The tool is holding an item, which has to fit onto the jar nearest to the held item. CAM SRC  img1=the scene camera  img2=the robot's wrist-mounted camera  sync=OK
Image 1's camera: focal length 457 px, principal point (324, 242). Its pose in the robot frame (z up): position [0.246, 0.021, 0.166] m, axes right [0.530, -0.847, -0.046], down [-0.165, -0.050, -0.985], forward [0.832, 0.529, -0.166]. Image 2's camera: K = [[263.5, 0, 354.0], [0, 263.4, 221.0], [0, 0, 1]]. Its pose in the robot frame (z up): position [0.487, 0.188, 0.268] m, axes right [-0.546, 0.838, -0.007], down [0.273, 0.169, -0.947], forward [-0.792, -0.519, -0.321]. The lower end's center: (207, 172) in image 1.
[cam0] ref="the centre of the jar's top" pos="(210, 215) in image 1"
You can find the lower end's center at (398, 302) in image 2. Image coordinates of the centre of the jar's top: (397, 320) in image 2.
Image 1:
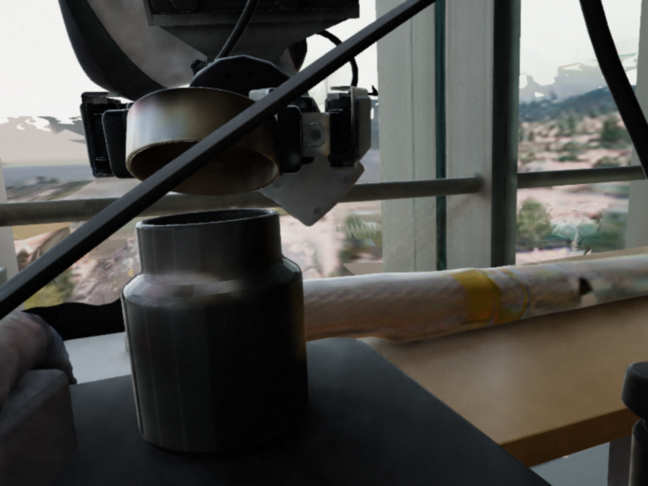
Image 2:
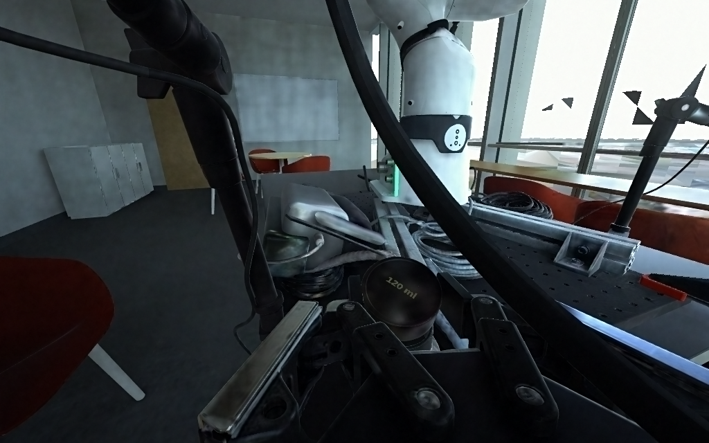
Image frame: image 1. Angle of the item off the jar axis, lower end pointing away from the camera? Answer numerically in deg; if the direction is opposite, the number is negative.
-21.8
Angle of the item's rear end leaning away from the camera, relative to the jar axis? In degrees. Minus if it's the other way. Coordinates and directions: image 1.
21.8
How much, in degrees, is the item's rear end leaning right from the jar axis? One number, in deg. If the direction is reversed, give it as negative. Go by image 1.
3.8
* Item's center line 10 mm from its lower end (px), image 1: (206, 144)
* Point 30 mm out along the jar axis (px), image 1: (202, 122)
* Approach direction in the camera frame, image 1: [0.05, 0.99, 0.17]
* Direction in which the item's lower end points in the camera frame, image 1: [0.07, 0.97, -0.22]
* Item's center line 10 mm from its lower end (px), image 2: (400, 293)
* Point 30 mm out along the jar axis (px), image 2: (399, 280)
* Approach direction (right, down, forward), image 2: [0.01, 0.95, 0.32]
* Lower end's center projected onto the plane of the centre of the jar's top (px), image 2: (397, 321)
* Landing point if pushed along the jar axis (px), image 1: (211, 215)
